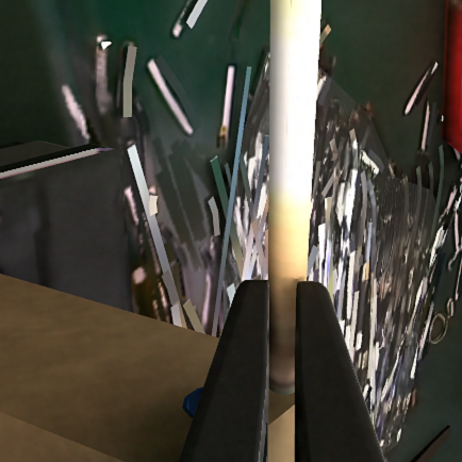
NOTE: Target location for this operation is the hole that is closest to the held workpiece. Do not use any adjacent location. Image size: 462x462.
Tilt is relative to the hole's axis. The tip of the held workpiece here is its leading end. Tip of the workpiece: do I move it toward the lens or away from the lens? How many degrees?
Toward the lens, 25°
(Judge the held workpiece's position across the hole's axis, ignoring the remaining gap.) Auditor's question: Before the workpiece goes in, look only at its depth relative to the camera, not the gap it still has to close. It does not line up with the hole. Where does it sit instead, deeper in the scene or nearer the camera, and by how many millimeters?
Nearer the camera, 1.0 mm
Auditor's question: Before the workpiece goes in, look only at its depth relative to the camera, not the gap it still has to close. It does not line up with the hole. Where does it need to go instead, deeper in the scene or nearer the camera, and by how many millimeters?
Deeper in the scene, 1.0 mm
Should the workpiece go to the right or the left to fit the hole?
It should go to the left.
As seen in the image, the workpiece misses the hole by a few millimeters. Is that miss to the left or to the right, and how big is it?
To the right, 8.3 mm
